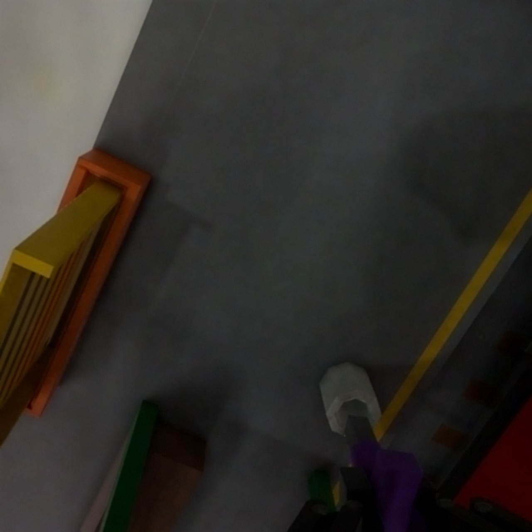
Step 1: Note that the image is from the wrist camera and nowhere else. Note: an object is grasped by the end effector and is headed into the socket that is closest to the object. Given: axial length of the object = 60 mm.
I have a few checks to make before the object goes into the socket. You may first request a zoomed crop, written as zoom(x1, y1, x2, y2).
zoom(290, 370, 410, 490)
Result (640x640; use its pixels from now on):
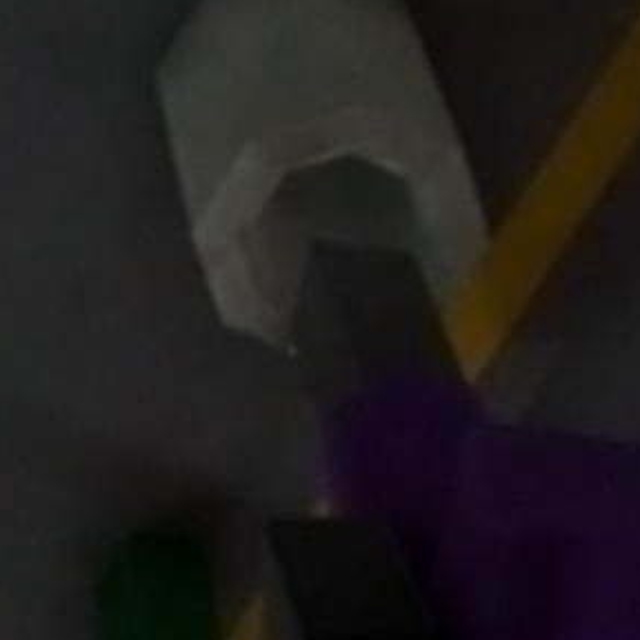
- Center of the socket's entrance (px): [342, 239]
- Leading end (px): [345, 273]
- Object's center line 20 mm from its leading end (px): [398, 418]
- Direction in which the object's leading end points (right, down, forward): [-0.03, -0.23, 0.97]
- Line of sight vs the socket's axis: 35.4°
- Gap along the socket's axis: 10.8 mm
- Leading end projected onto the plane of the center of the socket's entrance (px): [320, 192]
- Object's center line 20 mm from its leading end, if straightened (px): [397, 444]

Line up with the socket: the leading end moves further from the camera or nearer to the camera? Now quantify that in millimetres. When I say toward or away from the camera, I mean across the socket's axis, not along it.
4.7 mm further

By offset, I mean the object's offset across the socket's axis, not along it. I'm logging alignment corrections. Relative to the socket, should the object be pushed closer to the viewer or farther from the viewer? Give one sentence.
It should be pushed farther from the viewer.

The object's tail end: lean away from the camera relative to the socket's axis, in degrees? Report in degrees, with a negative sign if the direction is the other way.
-5.5

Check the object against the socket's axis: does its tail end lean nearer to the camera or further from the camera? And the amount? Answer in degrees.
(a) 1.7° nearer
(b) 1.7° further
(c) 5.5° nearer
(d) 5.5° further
c

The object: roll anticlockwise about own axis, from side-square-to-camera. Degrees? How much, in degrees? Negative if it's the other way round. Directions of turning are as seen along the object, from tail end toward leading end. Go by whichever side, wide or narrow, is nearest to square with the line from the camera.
-30.0

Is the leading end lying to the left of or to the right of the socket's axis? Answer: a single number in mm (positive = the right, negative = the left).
-0.6

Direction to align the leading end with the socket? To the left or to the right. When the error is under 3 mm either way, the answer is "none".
none
